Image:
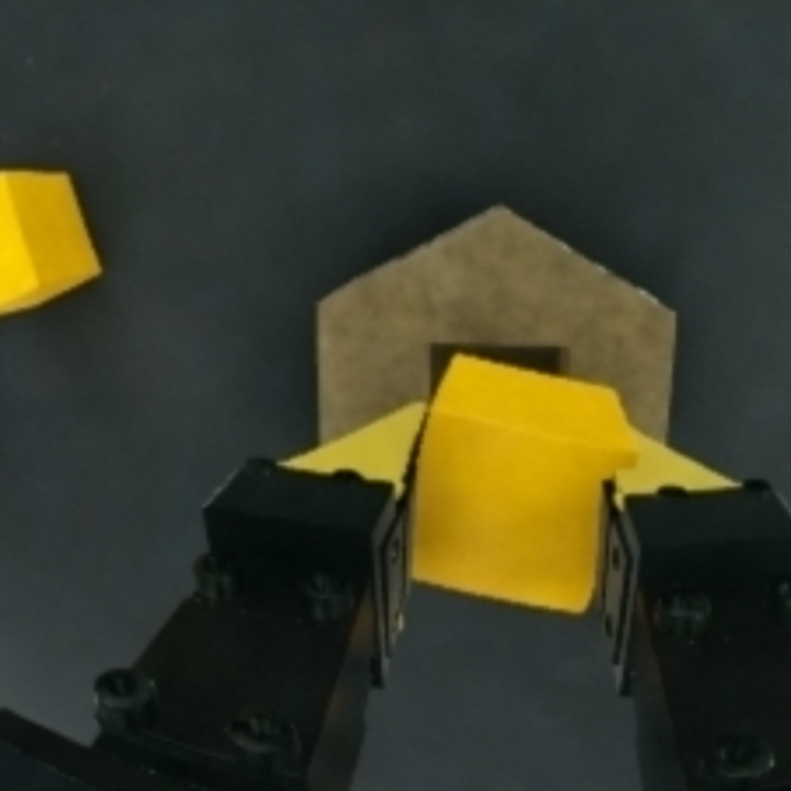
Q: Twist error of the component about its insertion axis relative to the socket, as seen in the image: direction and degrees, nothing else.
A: clockwise 11°
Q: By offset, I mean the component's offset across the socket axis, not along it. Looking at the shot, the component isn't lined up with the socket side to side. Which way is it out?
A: Right
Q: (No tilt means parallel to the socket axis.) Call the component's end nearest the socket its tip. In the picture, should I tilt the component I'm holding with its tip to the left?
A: Yes
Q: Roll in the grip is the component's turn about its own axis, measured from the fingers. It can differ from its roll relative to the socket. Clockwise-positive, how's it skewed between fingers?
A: +11°
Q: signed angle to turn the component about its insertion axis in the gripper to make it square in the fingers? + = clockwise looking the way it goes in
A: -11°
